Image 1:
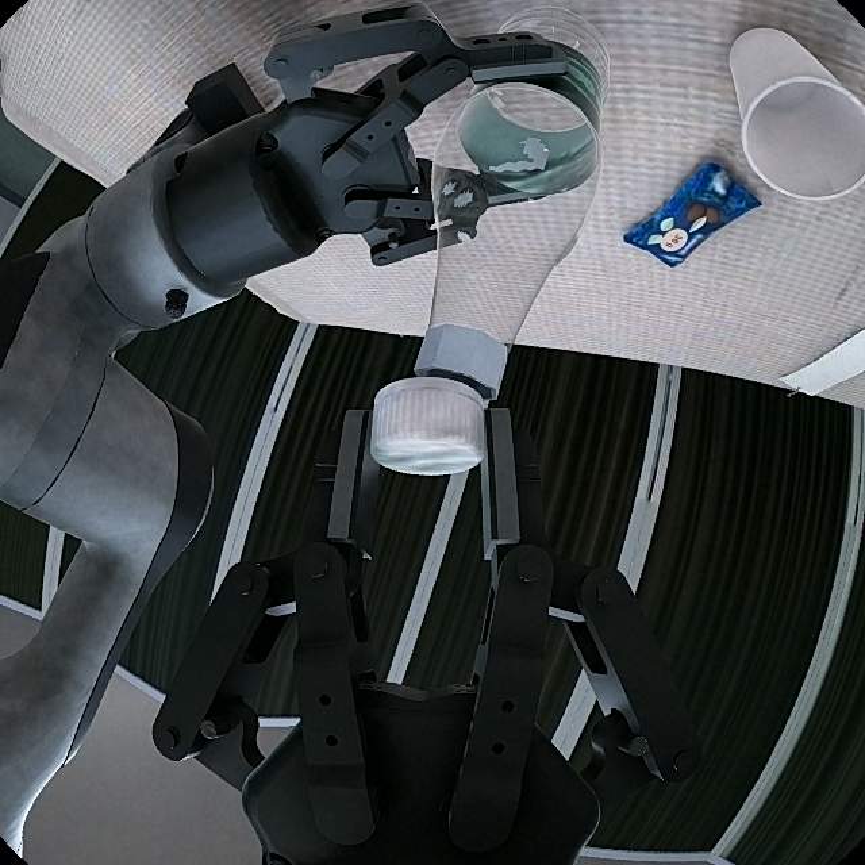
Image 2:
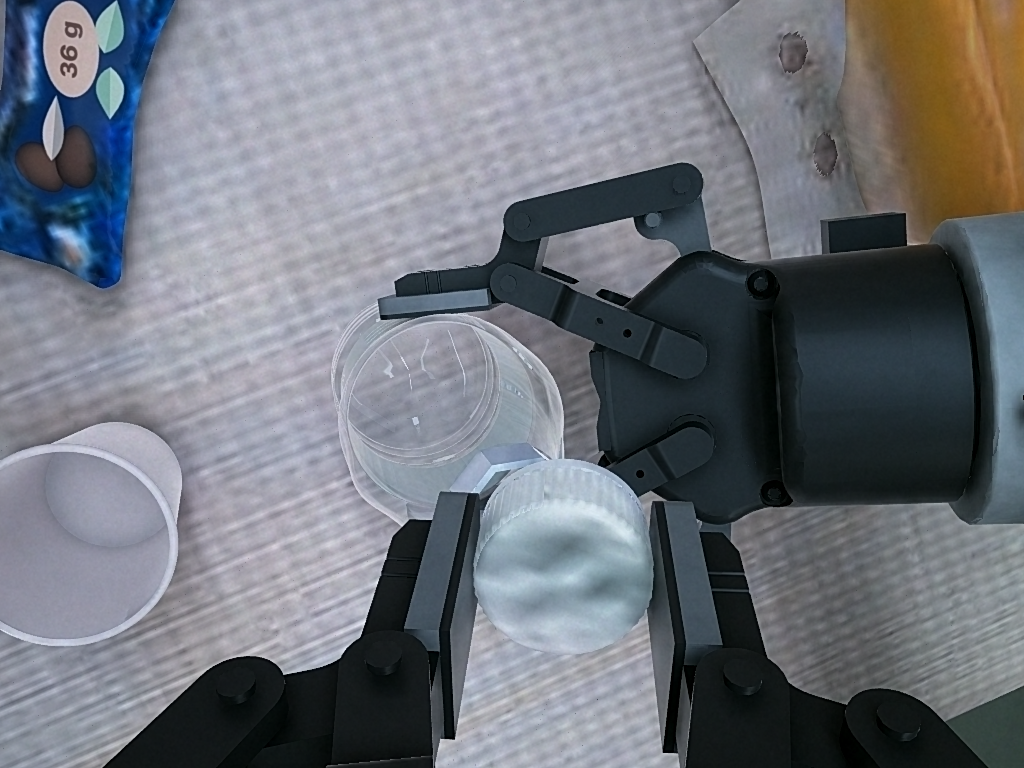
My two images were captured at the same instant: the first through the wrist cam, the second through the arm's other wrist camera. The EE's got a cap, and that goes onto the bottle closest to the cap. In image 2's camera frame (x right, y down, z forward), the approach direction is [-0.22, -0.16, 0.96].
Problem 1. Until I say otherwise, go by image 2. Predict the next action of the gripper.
Tilt the cap's tail end 16° to the right and 13° toward the top of the picture, pivoting on its leading end. Shift the cap 5.8 mm to the left. Then push it straight on.
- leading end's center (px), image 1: (428, 404)
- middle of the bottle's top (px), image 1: (455, 385)
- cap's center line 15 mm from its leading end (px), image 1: (427, 453)
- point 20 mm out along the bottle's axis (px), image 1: (435, 450)
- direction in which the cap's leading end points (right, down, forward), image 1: [0.02, -0.92, 0.39]
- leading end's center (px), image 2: (563, 532)
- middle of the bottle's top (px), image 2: (524, 521)
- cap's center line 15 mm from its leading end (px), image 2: (562, 578)
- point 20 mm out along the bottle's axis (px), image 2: (551, 556)
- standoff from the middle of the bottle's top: 7.8 mm
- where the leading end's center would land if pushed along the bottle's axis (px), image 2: (553, 520)
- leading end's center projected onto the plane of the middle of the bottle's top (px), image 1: (436, 379)

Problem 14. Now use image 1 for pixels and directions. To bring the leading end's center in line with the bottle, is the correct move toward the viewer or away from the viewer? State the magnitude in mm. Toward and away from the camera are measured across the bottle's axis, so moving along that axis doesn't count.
toward, 0.6 mm

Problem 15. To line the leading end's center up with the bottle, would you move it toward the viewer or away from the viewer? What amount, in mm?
toward, 0.6 mm
